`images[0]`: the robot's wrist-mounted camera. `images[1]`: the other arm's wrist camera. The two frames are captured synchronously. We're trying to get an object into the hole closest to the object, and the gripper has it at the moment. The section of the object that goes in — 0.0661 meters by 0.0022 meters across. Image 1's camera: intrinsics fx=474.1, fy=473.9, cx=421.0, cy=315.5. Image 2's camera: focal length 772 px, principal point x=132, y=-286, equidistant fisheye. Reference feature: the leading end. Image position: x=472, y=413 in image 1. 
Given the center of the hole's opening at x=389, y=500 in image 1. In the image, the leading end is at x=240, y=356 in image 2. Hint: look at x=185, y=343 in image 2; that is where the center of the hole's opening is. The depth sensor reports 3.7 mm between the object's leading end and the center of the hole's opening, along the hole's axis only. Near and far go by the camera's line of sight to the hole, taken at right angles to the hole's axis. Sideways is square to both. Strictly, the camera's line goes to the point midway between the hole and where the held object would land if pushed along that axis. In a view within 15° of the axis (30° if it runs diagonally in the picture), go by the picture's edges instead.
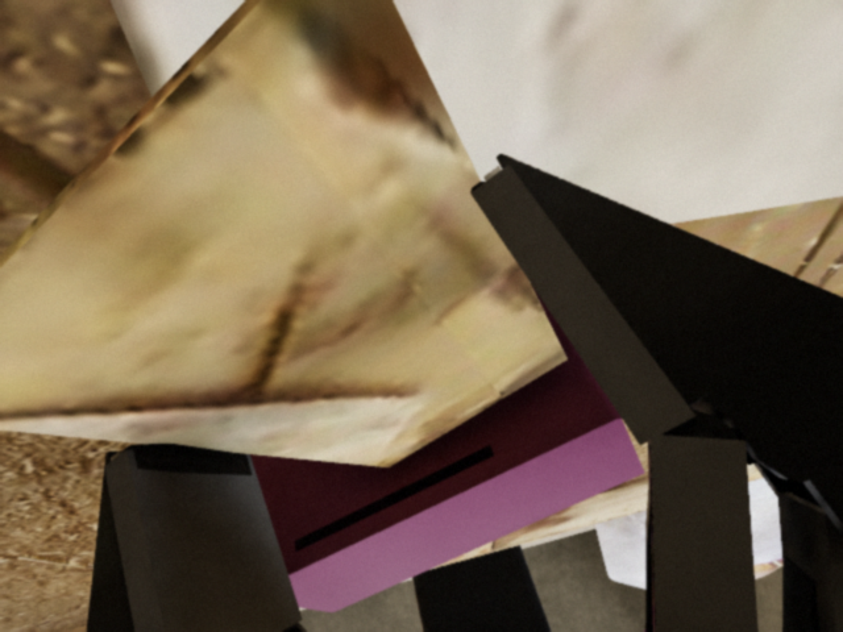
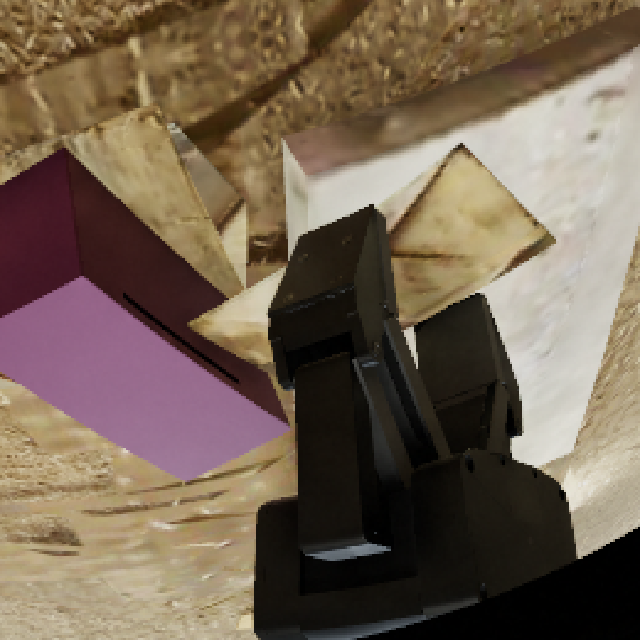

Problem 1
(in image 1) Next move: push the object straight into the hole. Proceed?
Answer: No. Swing the object's rear end 10° toward the top of the picture and 6° away from the viewer, pivoting on its leading end. Twist it 2° clockwise, as seen from its rear end. Shift the object 33.4 mm toward the bottom of the picture and 9.5 mm away from the viewer. Then push it straight in.
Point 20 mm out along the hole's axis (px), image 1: x=349, y=480
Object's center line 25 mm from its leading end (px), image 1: x=432, y=393
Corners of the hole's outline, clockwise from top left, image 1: x=294, y=540, x=490, y=444, x=494, y=455, x=295, y=552
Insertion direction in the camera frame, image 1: [0.46, 0.54, 0.71]
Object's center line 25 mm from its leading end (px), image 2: x=300, y=327
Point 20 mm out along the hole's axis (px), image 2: x=238, y=313
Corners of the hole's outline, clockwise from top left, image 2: x=122, y=291, x=238, y=379, x=241, y=386, x=123, y=298
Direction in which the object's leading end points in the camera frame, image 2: [-0.77, 0.63, 0.10]
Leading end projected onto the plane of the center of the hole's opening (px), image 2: x=231, y=361
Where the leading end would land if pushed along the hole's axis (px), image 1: x=477, y=418
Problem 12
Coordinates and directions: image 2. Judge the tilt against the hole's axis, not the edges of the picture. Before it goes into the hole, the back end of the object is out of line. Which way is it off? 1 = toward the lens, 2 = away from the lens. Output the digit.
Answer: 1
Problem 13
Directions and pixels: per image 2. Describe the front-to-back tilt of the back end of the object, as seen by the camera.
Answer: Leaning toward the camera
